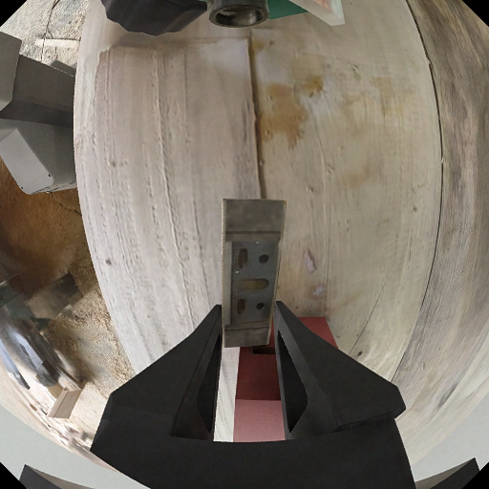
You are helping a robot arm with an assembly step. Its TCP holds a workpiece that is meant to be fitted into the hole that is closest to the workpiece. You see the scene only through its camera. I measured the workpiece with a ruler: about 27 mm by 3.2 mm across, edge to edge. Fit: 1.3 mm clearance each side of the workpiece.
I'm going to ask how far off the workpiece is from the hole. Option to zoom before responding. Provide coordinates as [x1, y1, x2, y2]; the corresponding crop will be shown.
[110, 170, 340, 400]
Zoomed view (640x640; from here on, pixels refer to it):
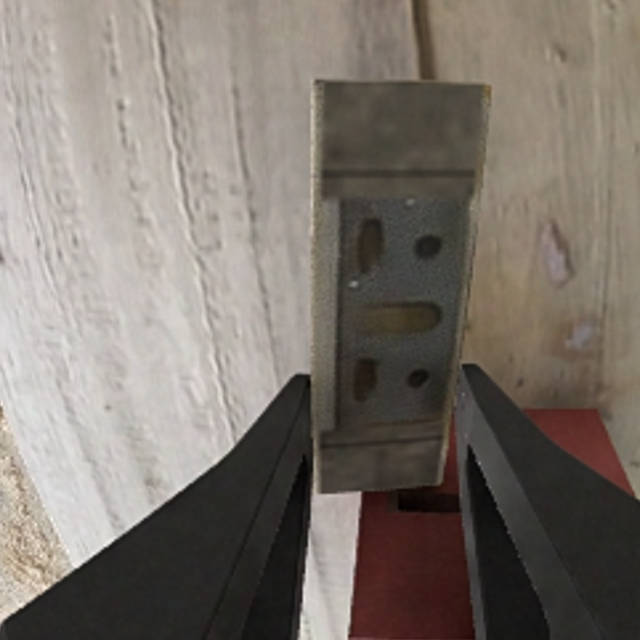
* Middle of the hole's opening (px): (469, 504)
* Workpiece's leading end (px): (377, 485)
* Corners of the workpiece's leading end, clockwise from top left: (311, 484), (438, 474), (442, 485), (313, 495)
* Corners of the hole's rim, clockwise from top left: (397, 492), (536, 495), (540, 513), (397, 511)
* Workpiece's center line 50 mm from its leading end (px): (392, 274)
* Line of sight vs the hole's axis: 46°
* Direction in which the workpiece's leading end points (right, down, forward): [-0.05, 0.93, 0.36]
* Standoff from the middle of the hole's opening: 1.4 mm
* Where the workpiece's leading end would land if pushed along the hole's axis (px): (377, 490)
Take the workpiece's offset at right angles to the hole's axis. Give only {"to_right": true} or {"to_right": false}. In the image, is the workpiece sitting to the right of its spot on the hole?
{"to_right": false}
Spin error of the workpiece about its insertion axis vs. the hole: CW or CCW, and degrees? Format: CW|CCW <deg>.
CCW 12
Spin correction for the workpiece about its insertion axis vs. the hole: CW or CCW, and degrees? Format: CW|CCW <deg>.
CW 12
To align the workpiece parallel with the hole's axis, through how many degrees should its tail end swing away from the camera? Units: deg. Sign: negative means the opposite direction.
4
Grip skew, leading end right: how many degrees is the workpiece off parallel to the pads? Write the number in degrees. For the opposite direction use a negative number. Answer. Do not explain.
-3
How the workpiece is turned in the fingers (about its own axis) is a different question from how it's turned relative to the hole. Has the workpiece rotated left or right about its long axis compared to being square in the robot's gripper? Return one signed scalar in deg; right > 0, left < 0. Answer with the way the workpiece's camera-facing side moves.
9
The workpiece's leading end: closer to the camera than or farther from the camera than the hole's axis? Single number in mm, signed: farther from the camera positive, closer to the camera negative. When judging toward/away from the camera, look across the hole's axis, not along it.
0.8
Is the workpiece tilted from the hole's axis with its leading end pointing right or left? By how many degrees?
0°
